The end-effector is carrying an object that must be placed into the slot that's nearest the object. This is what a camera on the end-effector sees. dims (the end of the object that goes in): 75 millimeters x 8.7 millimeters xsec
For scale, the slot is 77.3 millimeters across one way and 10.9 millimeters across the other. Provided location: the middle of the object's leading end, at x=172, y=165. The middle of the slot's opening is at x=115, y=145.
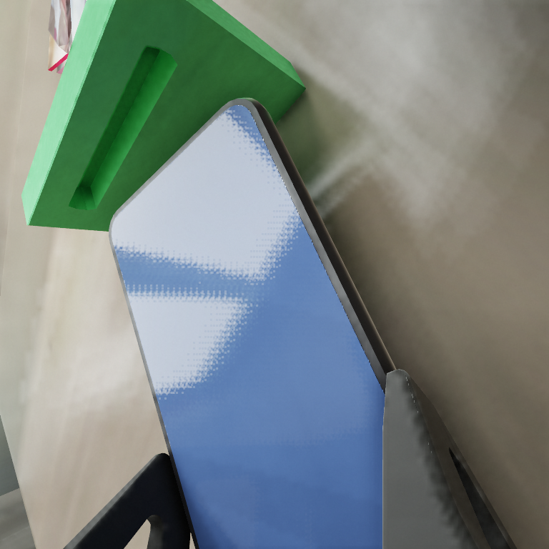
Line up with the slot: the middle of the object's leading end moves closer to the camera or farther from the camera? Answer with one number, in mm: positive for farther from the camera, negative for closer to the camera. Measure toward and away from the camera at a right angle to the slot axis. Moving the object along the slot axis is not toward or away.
6.2
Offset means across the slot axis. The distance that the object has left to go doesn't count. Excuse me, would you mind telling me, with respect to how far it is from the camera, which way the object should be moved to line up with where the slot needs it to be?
Farther from the camera
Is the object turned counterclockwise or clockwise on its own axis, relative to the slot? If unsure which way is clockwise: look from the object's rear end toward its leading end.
Clockwise
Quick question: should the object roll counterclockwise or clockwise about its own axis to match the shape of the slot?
Counterclockwise
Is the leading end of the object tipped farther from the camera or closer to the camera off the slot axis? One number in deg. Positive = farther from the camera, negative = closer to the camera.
-2
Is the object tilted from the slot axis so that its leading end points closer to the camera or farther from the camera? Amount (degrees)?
2° closer
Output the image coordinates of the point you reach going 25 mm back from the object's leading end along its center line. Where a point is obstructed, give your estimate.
x=195, y=227
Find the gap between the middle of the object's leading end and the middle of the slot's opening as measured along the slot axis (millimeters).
20.1
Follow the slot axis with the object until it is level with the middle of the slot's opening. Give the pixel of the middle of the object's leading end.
x=156, y=122
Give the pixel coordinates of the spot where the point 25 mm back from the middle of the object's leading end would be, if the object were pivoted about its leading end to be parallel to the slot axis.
x=195, y=225
